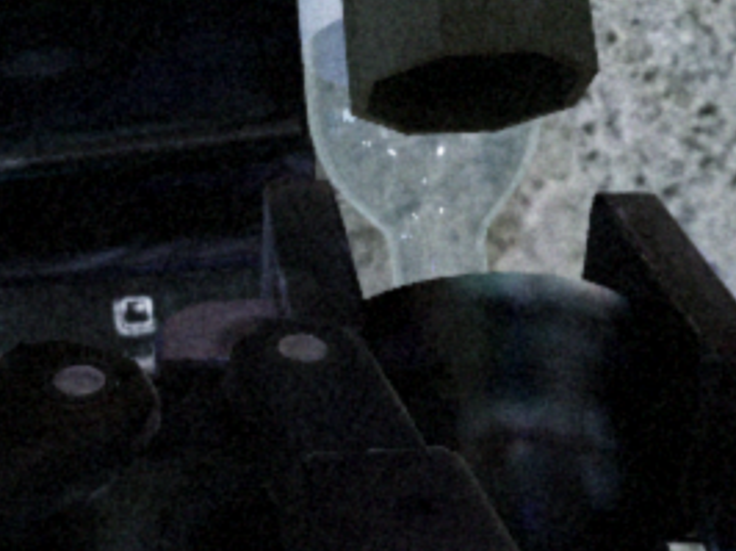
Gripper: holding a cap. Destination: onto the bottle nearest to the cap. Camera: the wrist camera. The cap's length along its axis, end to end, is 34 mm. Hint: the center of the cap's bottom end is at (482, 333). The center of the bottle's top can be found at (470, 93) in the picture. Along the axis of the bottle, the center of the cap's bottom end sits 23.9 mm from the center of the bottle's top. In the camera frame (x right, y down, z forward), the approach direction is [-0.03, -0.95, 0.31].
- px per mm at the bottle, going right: 9.9
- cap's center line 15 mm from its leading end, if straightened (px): (498, 481)
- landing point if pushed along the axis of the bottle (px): (459, 115)

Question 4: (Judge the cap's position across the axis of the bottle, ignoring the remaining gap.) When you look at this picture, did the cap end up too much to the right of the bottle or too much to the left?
left

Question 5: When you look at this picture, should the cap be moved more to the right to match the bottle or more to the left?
right

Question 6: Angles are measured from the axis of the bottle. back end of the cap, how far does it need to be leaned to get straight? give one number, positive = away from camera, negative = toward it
+10.0°

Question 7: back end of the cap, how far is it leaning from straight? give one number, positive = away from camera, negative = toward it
-10.0°

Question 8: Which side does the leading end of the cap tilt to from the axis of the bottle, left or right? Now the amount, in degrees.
right, 1.0°

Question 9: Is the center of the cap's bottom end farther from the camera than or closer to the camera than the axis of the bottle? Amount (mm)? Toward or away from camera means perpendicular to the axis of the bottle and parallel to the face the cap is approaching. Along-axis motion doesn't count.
farther, 6.1 mm

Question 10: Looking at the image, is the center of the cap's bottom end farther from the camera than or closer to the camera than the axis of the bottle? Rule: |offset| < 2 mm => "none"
farther
